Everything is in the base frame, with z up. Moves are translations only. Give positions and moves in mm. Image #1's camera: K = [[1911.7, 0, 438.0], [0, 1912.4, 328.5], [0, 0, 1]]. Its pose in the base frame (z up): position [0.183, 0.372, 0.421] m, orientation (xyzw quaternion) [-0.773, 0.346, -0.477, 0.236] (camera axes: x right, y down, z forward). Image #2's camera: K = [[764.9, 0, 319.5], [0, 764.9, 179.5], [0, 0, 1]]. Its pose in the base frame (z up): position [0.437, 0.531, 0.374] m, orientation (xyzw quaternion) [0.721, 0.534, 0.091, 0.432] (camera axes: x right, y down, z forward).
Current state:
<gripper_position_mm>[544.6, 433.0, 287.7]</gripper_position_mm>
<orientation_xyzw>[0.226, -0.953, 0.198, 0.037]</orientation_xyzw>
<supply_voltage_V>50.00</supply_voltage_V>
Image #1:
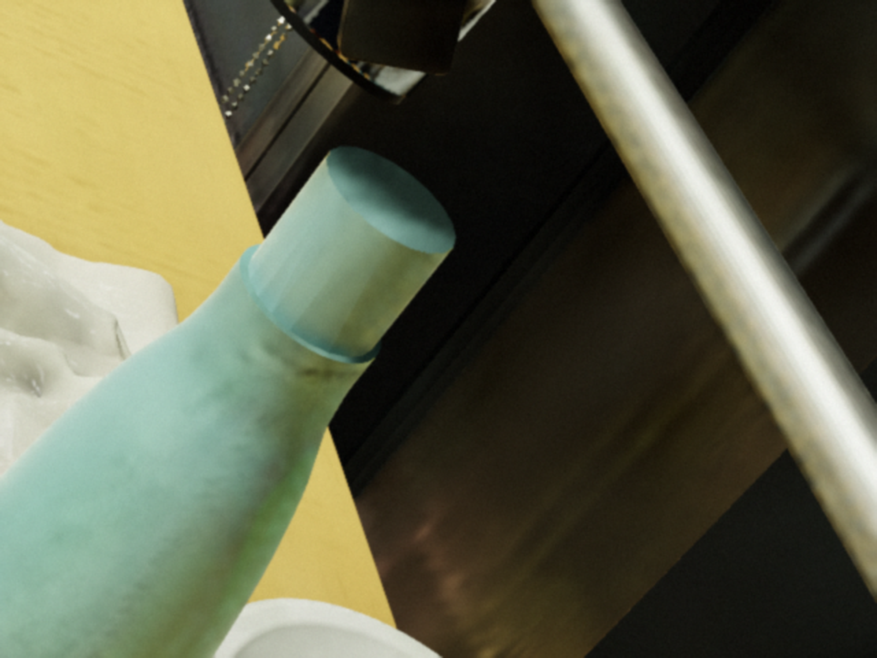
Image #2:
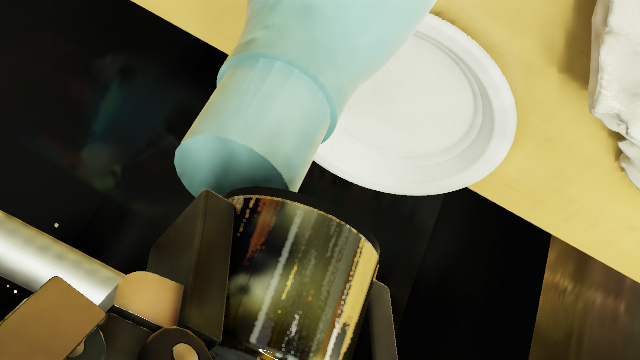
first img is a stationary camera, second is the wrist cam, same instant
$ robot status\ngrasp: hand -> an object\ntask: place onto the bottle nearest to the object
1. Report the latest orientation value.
[0.226, -0.953, 0.198, 0.037]
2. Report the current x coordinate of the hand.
544.6
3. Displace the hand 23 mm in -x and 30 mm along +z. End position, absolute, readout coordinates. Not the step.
[521.6, 433.0, 317.7]
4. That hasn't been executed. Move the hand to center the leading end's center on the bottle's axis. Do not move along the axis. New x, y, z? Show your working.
Now at [544.6, 433.0, 287.7]
Move by [1.4, -28.8, 0.0]
x: 544.6 + 1.4 = 546.0
y: 433.0 - 28.8 = 404.2
z: 287.7 + 0.0 = 287.7
Final answer: [546.0, 404.2, 287.7]
